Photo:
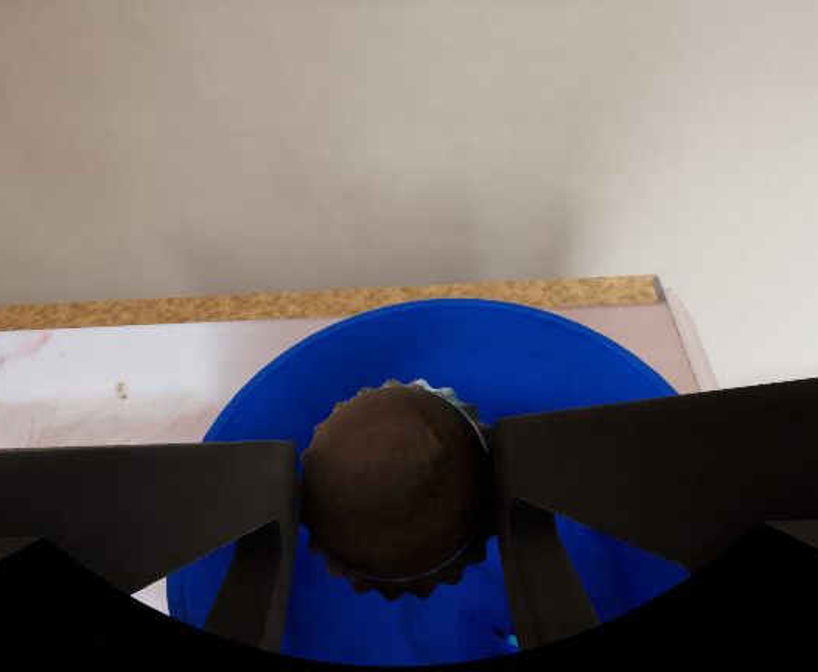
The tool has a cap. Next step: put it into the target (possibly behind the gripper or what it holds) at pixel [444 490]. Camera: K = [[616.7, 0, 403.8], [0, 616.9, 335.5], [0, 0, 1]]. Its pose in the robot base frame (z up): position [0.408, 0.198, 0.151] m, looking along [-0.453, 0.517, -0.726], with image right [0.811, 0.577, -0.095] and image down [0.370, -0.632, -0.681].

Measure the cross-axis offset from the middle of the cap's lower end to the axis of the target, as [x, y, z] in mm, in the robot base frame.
[2.6, 7.6, 0.0]
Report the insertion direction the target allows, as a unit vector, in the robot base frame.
[0.00, 0.00, -1.00]
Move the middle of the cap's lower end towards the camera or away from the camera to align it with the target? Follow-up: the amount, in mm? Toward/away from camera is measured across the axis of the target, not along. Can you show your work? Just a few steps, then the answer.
Bottom at (399, 482), target at (444, 490)
Gap along the axis ≈ 11.5 mm
Pushed straight in, it lands at (406, 517)
Its miss has a component of 21.2 px towards the camera
Scale that way ≈ 5.41 px/mm
Offset = 21.2 / 5.41 = 3.9 mm
=> away, 3.9 mm
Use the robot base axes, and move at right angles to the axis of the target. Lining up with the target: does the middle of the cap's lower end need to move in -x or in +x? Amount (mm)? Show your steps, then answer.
Move right ≈ 7.0 mm, along [0.75, 0.66, 0.00]
Move away from the camera ≈ 3.9 mm, along [-0.66, 0.75, 0.00]
x: 7.0 × 0.75 + 3.9 × -0.66 = 2.7 mm
=> +x, 2.7 mm
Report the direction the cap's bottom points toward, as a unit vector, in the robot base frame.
[-0.10, 0.32, -0.94]
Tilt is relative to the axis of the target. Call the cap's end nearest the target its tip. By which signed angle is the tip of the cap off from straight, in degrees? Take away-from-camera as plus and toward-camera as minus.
+18°
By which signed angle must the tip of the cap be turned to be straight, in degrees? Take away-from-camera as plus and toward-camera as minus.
-18°
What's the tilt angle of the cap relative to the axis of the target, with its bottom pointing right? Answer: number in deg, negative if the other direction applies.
+8
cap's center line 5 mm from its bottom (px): (392, 475)
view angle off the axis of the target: 29 degrees
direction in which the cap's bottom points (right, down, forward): [0.20, 0.40, 0.90]
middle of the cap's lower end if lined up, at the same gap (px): (440, 453)
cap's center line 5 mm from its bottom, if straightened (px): (395, 465)
